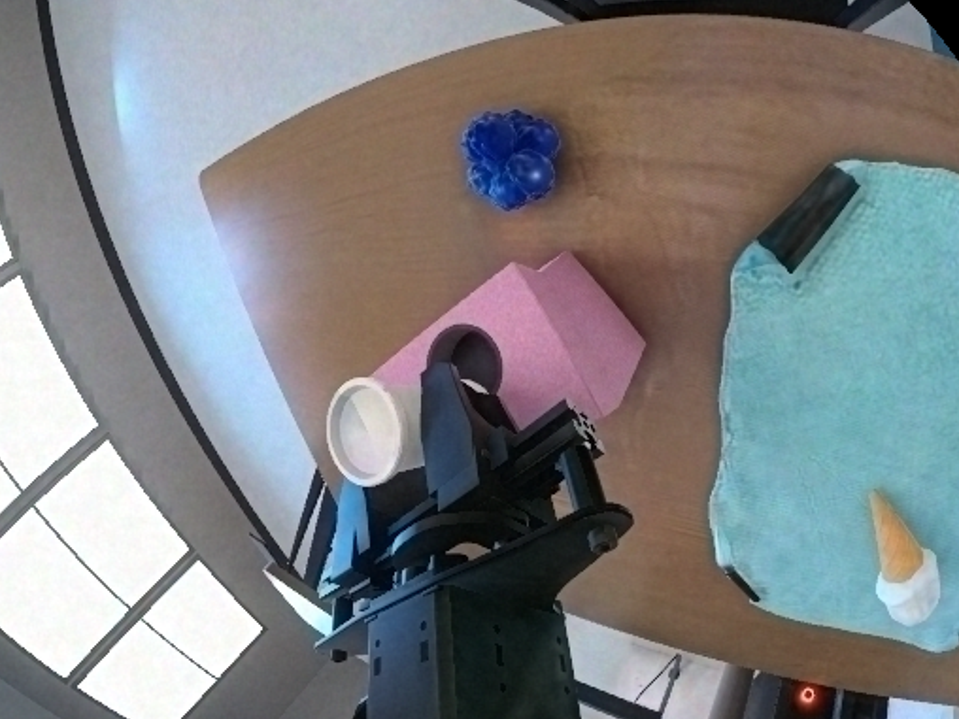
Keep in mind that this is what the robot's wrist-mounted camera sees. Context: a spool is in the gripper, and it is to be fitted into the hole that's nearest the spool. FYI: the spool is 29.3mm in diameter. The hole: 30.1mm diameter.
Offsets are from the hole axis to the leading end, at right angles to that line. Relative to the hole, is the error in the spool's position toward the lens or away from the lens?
Toward the lens
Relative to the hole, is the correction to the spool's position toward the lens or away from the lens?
Away from the lens
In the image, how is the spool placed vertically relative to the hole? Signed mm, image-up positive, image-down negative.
-18.9 mm
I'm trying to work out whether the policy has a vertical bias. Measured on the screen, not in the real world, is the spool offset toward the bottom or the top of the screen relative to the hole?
Bottom
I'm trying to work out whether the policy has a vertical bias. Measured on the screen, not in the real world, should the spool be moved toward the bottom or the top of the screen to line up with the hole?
Top
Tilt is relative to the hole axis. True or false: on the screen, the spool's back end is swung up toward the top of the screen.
True
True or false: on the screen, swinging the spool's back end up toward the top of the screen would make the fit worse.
True
